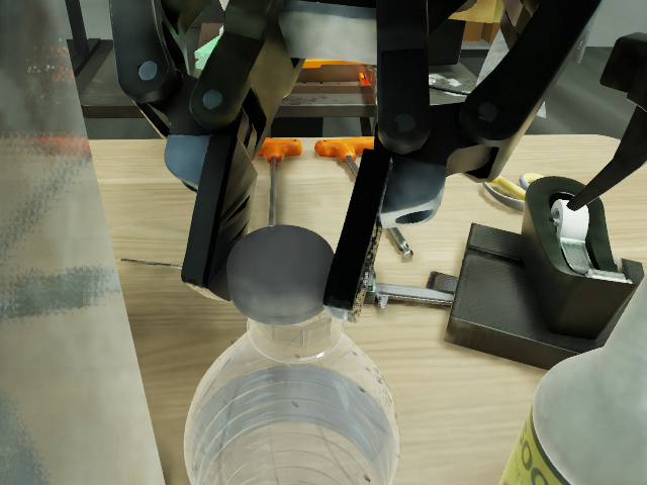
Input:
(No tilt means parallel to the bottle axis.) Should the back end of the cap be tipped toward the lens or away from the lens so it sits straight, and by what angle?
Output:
Away from the lens, 8°
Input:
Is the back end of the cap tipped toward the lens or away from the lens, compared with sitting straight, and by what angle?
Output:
Toward the lens, 8°
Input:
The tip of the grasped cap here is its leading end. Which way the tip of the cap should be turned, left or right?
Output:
It should be turned to the left.
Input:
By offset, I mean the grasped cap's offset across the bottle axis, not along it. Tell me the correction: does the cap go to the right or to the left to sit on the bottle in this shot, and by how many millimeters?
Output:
To the right, 3.4 millimeters
